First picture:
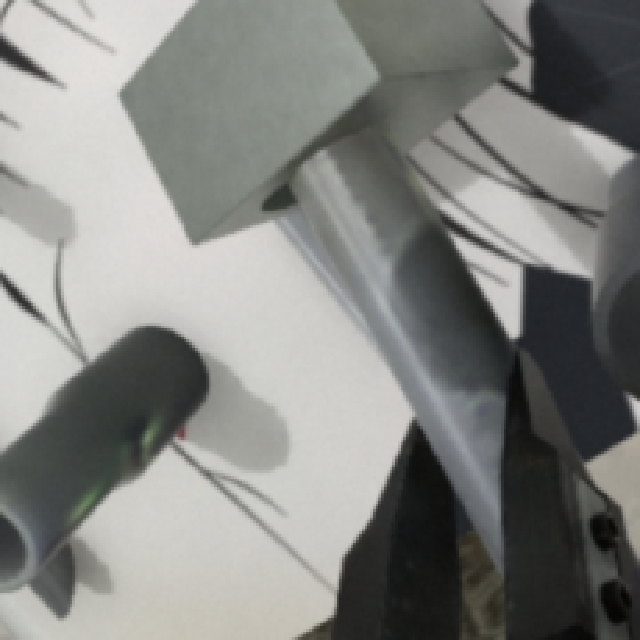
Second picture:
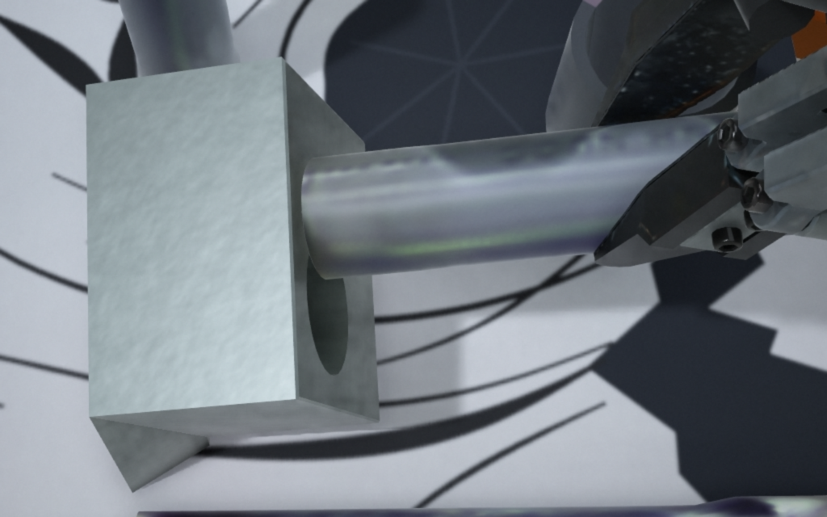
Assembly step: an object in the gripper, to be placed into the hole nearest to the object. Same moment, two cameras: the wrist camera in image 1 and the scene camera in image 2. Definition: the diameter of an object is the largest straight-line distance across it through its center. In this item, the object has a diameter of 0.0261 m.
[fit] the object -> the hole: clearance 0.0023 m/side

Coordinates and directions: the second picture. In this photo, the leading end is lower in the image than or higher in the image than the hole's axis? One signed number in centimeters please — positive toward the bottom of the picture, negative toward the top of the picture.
-1.87
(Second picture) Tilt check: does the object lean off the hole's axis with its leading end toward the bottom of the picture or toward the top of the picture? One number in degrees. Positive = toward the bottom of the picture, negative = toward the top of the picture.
-1
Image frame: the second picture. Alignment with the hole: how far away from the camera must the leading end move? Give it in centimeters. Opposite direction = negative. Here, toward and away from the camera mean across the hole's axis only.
0.43
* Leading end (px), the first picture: (339, 155)
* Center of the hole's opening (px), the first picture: (316, 180)
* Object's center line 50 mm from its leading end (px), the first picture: (447, 347)
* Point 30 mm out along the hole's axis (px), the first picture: (373, 283)
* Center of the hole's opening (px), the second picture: (328, 304)
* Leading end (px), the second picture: (319, 218)
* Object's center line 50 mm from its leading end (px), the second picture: (551, 194)
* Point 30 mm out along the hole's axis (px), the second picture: (463, 290)
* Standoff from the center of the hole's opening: 0.13 cm
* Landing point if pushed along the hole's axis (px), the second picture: (313, 219)
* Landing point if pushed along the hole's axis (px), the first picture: (336, 150)
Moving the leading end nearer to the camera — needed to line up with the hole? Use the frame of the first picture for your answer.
No
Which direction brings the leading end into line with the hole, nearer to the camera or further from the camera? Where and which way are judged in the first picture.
Further
